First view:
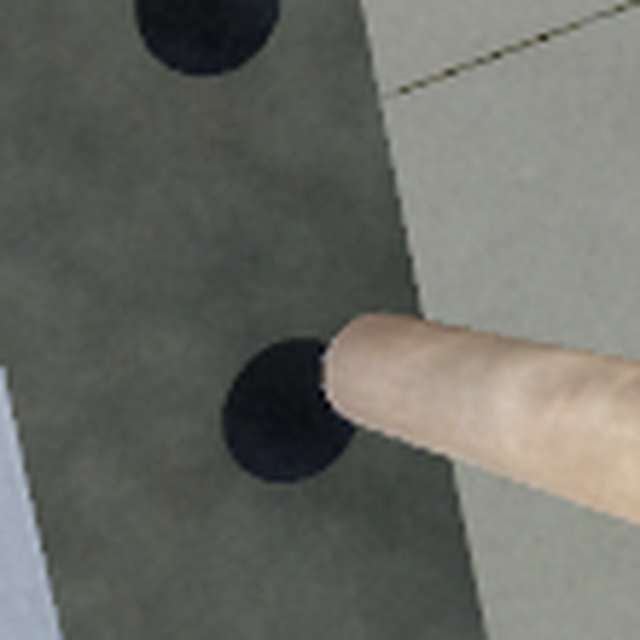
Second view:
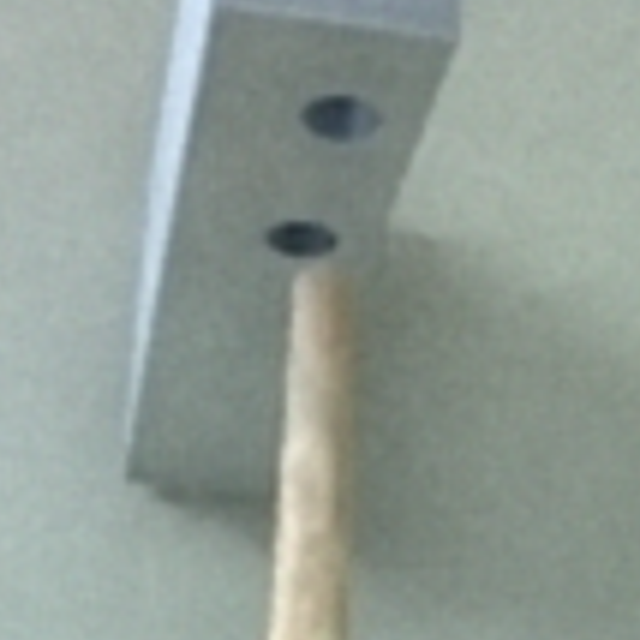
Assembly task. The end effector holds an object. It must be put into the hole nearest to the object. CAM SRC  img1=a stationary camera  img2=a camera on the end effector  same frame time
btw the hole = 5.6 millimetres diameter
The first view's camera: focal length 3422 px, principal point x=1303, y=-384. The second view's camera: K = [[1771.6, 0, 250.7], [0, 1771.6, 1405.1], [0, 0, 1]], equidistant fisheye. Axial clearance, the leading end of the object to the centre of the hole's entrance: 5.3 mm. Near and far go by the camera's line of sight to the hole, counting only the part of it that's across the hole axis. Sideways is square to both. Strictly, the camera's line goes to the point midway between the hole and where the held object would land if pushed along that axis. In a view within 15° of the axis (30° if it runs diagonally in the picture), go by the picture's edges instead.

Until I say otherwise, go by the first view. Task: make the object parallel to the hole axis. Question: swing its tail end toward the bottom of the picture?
yes
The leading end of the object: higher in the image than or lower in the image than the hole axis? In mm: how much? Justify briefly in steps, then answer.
Leading end at x=373, y=368, hole at x=293, y=410
Gap along the axis ≈ 5.3 mm
Pushed straight in, it lands at x=319, y=341
Its miss has a component of 74.1 px toward the top of the picture
Scale that way ≈ 27.03 px/mm
Offset = 74.1 / 27.03 = 2.7 mm
Final answer: higher, 2.7 mm
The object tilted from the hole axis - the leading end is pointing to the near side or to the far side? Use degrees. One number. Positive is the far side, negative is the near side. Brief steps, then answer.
Leading end at x=373, y=368
10 mm back along its center line: x=478, y=396
If it were straight, that would be at x=485, y=424
The difference has a component of 18.7 px to the near side
At about 24.95 px/mm, that's 18.7 / 24.95 = 0.7 mm
Its tail end leans asin(0.7 / 10) = 4° that way, so its leading end points to the far side
Final answer: 4
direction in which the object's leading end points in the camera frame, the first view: [-0.59, 0.08, 0.80]
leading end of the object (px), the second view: x=323, y=281
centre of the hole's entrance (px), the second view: x=301, y=240
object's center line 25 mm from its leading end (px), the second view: x=313, y=549
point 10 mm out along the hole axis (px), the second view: x=295, y=343
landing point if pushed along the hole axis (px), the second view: x=326, y=227
